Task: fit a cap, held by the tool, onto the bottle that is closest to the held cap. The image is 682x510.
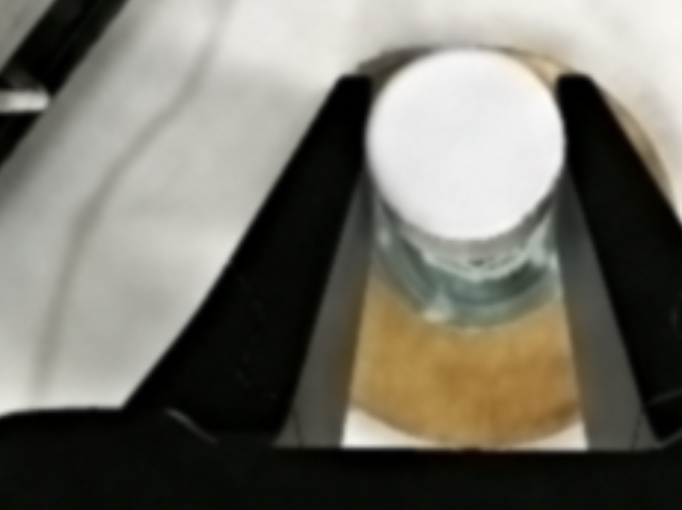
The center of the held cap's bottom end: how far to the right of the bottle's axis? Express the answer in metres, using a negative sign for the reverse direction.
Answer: -0.0011
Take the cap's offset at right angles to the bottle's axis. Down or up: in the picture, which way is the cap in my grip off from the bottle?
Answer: up
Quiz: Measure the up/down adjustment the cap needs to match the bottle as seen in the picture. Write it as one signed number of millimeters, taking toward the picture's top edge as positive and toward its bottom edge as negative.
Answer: -4.9 mm
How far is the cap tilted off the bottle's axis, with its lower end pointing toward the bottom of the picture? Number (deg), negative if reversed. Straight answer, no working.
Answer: 7
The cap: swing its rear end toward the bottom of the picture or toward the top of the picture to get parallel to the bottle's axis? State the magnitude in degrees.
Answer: Down, 7°
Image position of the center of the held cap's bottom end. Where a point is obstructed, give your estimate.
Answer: (466, 173)
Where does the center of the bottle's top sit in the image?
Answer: (474, 211)
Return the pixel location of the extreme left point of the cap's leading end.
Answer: (376, 173)
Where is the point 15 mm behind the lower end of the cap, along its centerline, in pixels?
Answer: (464, 151)
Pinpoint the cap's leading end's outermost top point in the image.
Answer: (465, 85)
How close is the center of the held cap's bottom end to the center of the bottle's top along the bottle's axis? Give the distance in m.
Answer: Hard to tell when looking along the axis: about 0.0000 to 0.0050 m. A look from the side would settle it.
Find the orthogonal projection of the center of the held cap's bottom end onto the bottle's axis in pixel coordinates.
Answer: (474, 211)
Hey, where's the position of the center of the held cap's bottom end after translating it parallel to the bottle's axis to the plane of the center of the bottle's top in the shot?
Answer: (466, 173)
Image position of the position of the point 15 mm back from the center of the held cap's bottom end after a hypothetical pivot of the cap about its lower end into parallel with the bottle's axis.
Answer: (463, 167)
